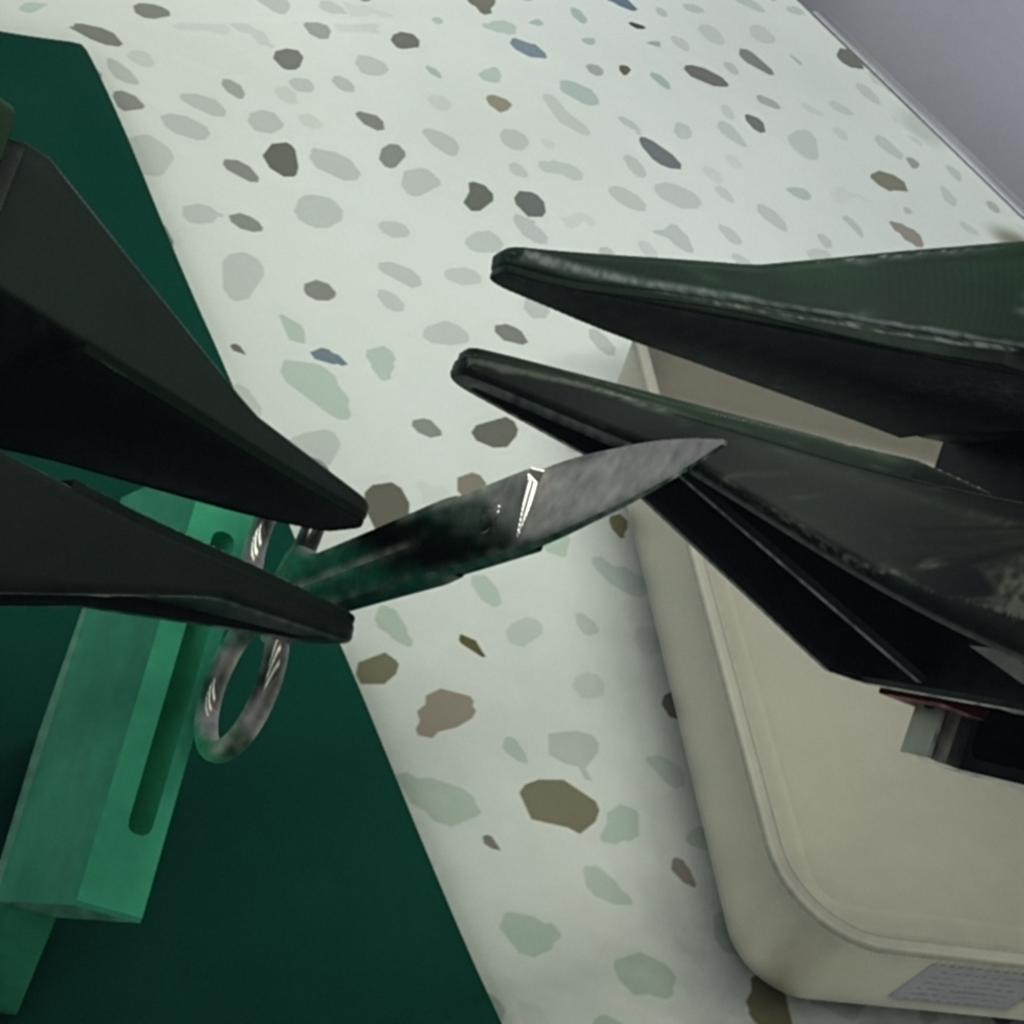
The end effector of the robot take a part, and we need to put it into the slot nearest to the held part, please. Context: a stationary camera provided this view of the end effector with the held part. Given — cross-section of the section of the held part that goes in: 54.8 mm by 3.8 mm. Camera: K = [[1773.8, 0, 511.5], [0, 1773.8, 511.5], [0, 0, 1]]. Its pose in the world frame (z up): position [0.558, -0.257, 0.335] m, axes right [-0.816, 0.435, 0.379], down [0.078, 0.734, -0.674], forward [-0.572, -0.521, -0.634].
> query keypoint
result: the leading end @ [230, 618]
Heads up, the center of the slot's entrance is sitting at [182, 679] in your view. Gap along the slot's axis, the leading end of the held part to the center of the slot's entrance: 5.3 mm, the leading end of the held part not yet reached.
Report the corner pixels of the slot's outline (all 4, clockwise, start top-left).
[214, 527], [236, 536], [149, 838], [125, 831]

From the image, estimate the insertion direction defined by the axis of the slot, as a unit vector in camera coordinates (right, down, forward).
[-0.56, 0.16, 0.82]

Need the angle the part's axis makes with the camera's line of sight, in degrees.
24 deg

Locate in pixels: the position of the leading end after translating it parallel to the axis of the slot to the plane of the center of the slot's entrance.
[217, 621]

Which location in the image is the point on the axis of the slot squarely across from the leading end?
[195, 676]

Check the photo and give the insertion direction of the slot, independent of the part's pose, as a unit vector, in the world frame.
[0.00, -0.55, -0.84]

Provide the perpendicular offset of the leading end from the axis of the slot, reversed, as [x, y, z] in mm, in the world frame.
[8.1, 7.7, -5.1]

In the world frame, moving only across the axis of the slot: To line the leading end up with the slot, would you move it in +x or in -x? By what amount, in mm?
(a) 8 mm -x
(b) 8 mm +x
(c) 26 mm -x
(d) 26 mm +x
b

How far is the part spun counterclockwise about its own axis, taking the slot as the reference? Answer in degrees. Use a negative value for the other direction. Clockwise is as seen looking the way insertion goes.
-1

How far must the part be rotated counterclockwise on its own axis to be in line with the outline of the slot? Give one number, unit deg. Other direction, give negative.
1

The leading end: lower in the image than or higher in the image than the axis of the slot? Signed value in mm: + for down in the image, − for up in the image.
-8

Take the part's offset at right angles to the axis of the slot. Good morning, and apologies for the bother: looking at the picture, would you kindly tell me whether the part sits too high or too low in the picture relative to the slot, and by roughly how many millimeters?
Too high, by 8 mm

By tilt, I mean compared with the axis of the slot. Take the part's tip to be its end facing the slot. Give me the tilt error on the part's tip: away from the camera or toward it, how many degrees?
Away from the camera, 2°

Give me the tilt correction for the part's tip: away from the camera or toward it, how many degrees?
Toward the camera, 2°

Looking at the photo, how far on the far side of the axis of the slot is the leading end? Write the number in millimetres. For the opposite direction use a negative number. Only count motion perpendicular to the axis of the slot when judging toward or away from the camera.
9

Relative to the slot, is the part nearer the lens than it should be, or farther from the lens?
Farther

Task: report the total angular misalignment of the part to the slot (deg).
3 deg
